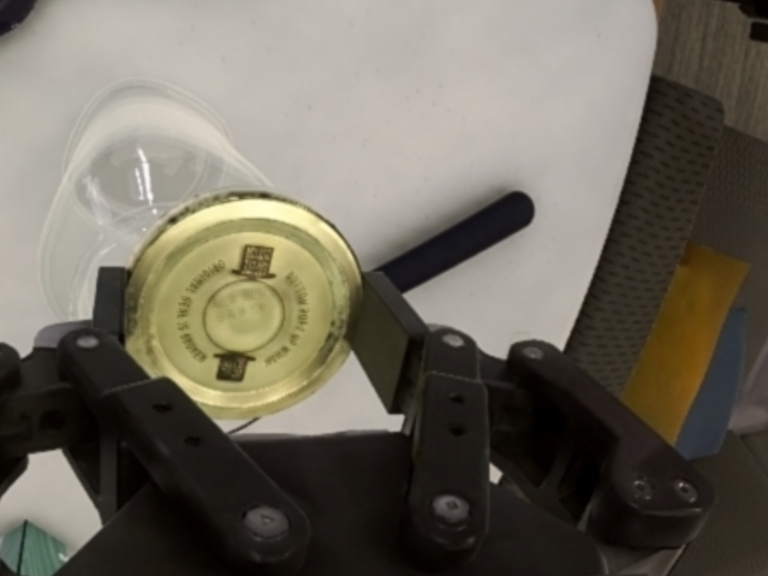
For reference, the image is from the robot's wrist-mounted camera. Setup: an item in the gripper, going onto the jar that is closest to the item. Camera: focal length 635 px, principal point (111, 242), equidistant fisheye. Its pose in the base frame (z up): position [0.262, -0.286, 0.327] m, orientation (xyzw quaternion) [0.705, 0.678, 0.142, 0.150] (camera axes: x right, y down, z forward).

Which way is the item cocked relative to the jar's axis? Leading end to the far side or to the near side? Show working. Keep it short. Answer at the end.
If it were straight, the item would be seen about 31° from end-on
It's seen about 28° from end-on
Its tail end leans 31 - 28 = 3° to the near side, so its leading end points to the far side
=> Far side
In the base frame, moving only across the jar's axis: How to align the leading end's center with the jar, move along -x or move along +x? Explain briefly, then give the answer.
Move right ≈ -19.2 mm, along [-0.24, 0.97, 0.00]
Move to the far side ≈ 4.6 mm, along [0.97, 0.24, 0.00]
x: -19.2 × -0.24 + 4.6 × 0.97 = 9.1 mm
=> +x
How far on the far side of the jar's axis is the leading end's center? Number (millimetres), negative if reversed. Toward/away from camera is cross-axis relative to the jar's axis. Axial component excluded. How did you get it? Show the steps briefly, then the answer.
Leading end at (239, 300), jar at (173, 320)
Gap along the axis ≈ 6.6 mm
Pushed straight on, it lands at (235, 289)
Its miss has a component of 14.1 px to the near side
Scale that way ≈ 3.04 px/mm
Offset = 14.1 / 3.04 = 4.6 mm
=> -4.6
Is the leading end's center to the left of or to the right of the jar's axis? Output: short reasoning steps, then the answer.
Leading end at (239, 300), jar at (173, 320)
Gap along the axis ≈ 6.6 mm
Pushed straight on, it lands at (235, 289)
Its miss has a component of 67.7 px right
Scale that way ≈ 3.53 px/mm
Offset = 67.7 / 3.53 = 19.2 mm
=> Right
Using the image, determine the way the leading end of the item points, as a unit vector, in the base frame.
[0.05, 0.02, -1.00]
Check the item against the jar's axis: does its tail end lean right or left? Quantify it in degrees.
Left, 1°
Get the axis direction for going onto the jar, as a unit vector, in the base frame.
[0.00, 0.00, -1.00]
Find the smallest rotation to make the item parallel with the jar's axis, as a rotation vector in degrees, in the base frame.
[-1, 3, 0]
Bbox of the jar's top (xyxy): [69, 223, 274, 401]
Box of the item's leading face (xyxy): [119, 184, 354, 399]
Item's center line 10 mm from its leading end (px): (245, 317)
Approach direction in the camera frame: [0.00, -0.40, 0.91]
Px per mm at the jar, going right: 3.5
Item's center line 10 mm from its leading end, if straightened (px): (246, 319)
